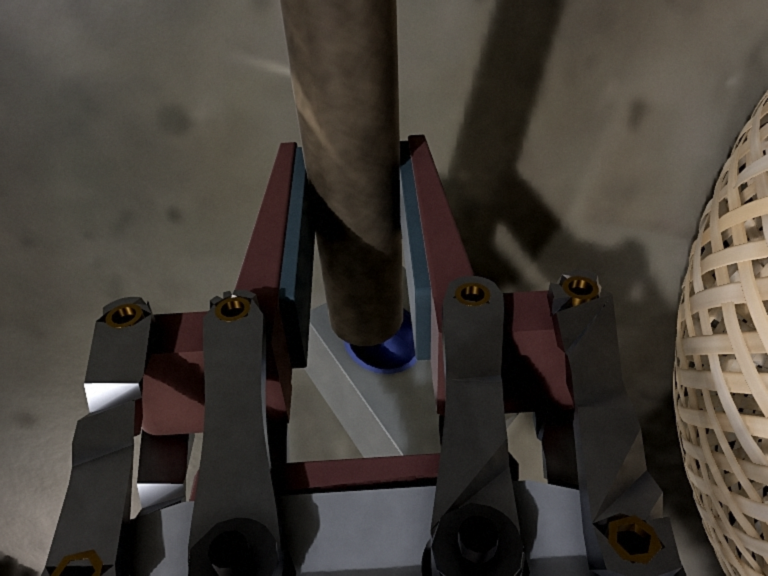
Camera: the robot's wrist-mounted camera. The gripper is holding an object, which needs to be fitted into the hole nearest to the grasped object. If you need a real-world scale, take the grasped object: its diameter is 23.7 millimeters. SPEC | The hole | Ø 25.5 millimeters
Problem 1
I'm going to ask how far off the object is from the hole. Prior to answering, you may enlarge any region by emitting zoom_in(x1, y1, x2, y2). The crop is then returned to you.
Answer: zoom_in(200, 80, 600, 480)
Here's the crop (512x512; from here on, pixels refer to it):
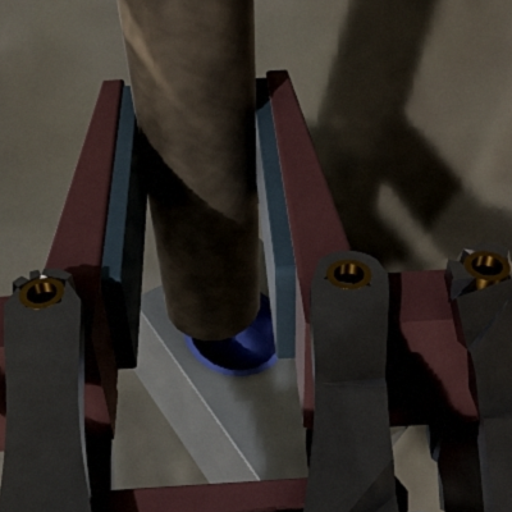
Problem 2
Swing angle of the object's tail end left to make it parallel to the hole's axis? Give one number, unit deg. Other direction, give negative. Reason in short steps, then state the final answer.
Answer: Leading end at (213, 305)
50 mm back along its center line: (200, 164)
If it were straight, that would be at (243, 175)
The difference has a component of 44.4 px left
At about 4.89 px/mm, that's 44.4 / 4.89 = 9.1 mm
Its tail end leans asin(9.1 / 50) = 10° that way, so its leading end points right
Answer: -10
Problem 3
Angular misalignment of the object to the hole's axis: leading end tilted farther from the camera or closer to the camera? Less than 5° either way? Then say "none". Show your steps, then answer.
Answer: If it were straight, the object would be seen about 33° from end-on
It's seen about 35° from end-on
Its tail end leans 35 - 33 = 2° farther from the camera, so its leading end points closer to the camera
Answer: none
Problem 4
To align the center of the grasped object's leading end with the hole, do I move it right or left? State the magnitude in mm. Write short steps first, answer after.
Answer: Leading end at (213, 305), hole at (235, 328)
Gap along the axis ≈ 17.9 mm
Pushed straight in, it lands at (205, 340)
Its miss has a component of 26.4 px left
Scale that way ≈ 3.66 px/mm
Offset = 26.4 / 3.66 = 7.2 mm
Answer: Right, 7.2 mm
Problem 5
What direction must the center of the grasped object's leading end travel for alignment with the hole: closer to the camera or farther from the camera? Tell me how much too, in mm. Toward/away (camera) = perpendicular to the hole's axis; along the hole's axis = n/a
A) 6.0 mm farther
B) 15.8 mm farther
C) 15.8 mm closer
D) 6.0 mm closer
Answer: A
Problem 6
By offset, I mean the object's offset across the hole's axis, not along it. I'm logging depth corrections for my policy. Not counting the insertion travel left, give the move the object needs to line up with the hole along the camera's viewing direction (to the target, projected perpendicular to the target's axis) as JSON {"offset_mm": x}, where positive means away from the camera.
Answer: {"offset_mm": 6.0}
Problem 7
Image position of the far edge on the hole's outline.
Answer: (244, 291)
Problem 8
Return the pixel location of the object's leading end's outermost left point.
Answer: (169, 298)
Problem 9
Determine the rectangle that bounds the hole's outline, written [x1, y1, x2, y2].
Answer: [189, 290, 281, 369]
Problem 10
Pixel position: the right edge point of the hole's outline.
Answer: (280, 340)
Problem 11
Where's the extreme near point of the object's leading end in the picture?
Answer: (202, 343)
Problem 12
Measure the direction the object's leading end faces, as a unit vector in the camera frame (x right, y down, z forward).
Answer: [0.03, 0.62, 0.79]
